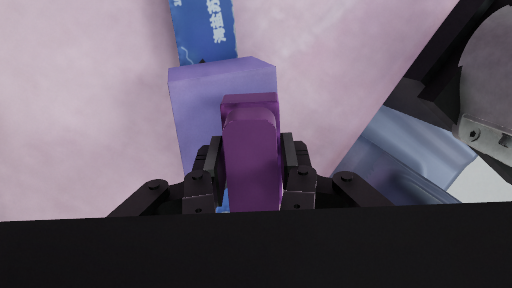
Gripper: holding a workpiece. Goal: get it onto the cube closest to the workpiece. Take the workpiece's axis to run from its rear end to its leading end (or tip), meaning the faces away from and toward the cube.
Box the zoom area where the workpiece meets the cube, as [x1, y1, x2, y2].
[170, 50, 380, 260]
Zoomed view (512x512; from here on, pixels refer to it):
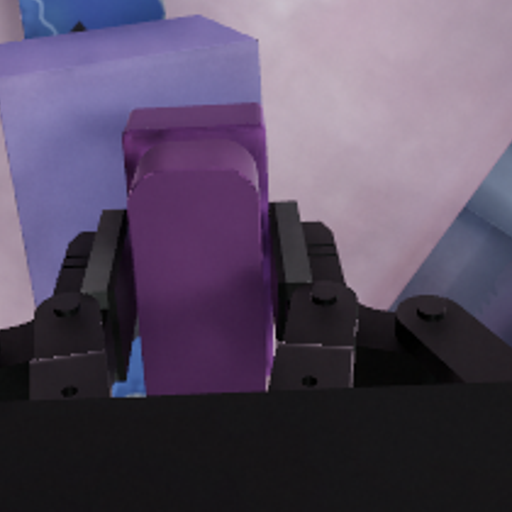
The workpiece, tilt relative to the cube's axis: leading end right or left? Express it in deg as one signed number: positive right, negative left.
+15
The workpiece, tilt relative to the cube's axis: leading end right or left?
Right
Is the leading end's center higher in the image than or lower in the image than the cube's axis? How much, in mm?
Lower, 4 mm
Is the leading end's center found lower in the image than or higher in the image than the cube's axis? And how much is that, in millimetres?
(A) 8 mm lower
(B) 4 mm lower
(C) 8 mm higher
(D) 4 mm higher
B
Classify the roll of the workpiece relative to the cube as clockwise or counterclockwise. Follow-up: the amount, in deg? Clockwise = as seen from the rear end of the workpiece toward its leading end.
Clockwise, 2°
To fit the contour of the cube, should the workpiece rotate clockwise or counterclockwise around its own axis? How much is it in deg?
Counterclockwise, 2°
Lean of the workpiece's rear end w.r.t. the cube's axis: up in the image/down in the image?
Down
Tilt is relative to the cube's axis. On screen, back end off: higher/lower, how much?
Lower, 4°
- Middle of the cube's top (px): (146, 184)
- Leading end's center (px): (203, 230)
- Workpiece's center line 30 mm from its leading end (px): (200, 285)
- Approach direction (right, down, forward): [-0.23, -0.32, 0.92]
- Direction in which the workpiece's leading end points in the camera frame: [0.02, -0.39, 0.92]
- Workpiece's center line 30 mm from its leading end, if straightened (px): (236, 274)
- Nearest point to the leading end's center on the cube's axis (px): (167, 219)
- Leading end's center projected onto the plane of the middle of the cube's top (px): (178, 195)
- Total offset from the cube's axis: 10 mm
